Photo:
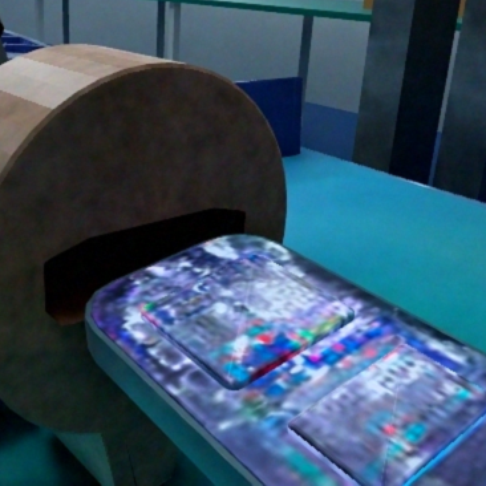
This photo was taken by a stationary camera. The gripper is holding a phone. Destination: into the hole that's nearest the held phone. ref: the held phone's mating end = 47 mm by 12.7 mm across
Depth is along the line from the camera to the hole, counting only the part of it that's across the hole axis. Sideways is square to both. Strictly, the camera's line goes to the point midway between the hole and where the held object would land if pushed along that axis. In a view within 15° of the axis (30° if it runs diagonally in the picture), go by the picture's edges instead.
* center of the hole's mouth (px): (155, 260)
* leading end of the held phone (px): (162, 275)
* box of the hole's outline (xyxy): [44, 208, 245, 325]
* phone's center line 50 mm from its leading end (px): (350, 411)
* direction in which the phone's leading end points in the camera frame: [-0.62, -0.37, 0.69]
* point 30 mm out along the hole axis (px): (255, 317)
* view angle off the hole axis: 43.6°
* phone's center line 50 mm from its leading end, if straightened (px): (356, 390)
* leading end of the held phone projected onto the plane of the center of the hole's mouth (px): (153, 271)
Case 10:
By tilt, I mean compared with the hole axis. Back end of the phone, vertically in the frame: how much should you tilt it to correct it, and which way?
3.8°, up
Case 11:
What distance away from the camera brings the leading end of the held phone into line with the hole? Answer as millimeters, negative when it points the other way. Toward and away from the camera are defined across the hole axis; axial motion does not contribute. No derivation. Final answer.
-1.2
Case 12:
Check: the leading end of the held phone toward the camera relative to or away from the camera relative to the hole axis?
away
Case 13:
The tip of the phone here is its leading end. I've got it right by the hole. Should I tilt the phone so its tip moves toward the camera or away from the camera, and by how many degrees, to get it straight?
Tip away from the camera, 2.2°
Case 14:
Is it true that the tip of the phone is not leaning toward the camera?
No
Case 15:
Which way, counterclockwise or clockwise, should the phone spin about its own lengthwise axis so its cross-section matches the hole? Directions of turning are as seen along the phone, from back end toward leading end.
clockwise
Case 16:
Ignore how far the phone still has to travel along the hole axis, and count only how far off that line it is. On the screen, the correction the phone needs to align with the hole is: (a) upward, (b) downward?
(a) upward
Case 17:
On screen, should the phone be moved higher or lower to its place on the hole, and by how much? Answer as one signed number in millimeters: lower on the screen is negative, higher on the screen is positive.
+2.0 mm
